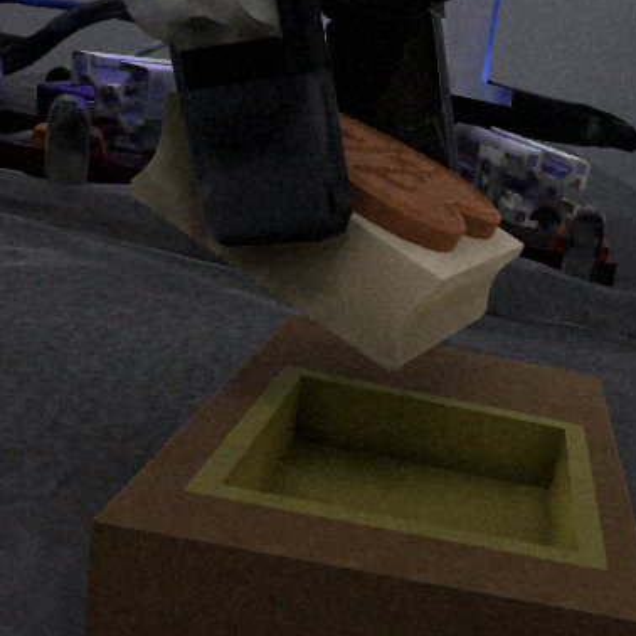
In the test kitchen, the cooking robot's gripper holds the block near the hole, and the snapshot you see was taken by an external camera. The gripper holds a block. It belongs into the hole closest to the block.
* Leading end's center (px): (327, 263)
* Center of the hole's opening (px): (421, 451)
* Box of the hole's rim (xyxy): [220, 375, 579, 552]
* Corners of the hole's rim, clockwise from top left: (301, 375), (564, 428), (579, 552), (220, 484)
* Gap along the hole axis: 22 mm
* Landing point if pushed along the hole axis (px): (311, 378)
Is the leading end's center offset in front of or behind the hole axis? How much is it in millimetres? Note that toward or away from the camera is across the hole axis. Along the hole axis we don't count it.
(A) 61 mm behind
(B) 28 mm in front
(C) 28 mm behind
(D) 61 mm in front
C
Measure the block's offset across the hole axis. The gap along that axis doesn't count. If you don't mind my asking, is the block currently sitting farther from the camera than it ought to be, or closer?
farther
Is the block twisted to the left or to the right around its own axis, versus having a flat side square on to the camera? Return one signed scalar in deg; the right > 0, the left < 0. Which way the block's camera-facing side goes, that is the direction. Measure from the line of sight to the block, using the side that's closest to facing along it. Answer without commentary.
-18.3
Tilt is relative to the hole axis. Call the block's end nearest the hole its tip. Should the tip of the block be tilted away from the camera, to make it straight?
No
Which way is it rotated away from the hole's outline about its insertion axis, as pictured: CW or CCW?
CW
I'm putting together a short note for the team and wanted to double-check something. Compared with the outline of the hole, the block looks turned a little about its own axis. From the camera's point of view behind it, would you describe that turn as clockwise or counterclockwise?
Clockwise
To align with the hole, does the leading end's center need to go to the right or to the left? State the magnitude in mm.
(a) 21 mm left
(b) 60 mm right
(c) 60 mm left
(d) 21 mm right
d
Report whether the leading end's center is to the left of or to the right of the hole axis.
Left
